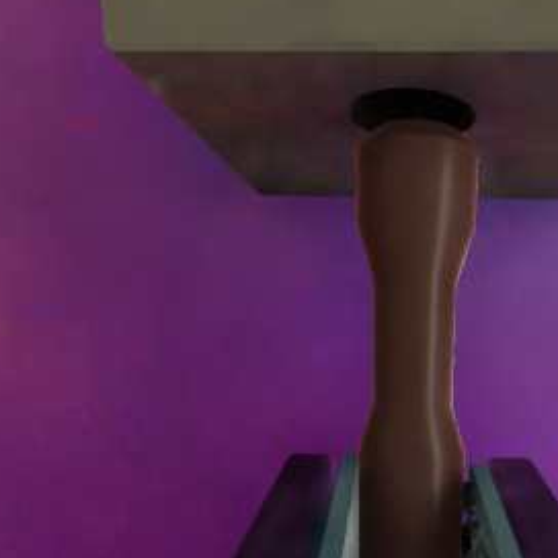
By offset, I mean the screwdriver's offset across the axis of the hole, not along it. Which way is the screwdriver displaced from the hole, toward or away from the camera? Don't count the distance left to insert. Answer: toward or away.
toward
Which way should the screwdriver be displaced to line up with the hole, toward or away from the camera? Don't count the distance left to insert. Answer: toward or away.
away
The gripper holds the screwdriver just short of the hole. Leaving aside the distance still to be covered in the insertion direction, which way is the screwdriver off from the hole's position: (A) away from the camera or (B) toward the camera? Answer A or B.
B
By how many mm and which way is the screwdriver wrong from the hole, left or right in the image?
0.7 mm right
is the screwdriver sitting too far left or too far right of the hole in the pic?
too far right
